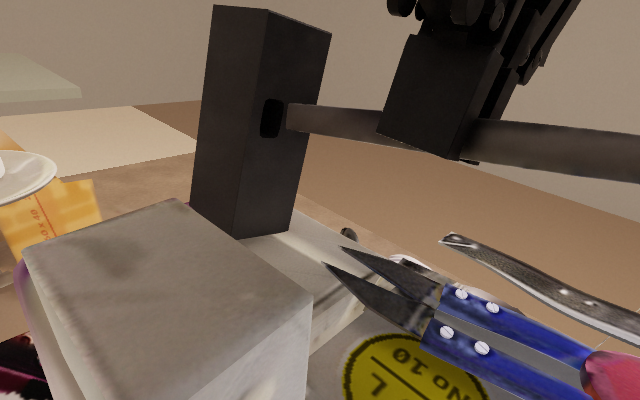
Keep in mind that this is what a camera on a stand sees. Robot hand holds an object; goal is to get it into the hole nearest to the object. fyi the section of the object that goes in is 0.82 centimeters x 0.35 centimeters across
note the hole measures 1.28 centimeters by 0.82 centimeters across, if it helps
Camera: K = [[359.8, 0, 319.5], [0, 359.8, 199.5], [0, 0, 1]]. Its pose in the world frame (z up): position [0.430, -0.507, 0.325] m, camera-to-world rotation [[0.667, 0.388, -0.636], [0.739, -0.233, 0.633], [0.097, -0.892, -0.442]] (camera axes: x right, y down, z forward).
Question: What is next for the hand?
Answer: Swing the object's tail end 9.7° toward the bottom of the picture and 2.9° nearer to the camera, pivoting on its leading end. Move the object 3 mm toward the bottom of the picture. Then slide it straight in.

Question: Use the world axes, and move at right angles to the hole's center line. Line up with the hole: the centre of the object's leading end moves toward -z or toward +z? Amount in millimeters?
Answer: -z, 3 mm

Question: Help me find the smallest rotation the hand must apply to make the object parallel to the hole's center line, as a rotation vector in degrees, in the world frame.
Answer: [0, 8, -6]

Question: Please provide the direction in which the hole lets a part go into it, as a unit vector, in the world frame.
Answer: [-1.00, 0.00, 0.00]
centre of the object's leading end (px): (289, 116)
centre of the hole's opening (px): (271, 119)
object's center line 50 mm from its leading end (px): (446, 136)
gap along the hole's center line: 9 mm
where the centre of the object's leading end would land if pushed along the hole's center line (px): (272, 109)
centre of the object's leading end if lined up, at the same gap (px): (288, 126)
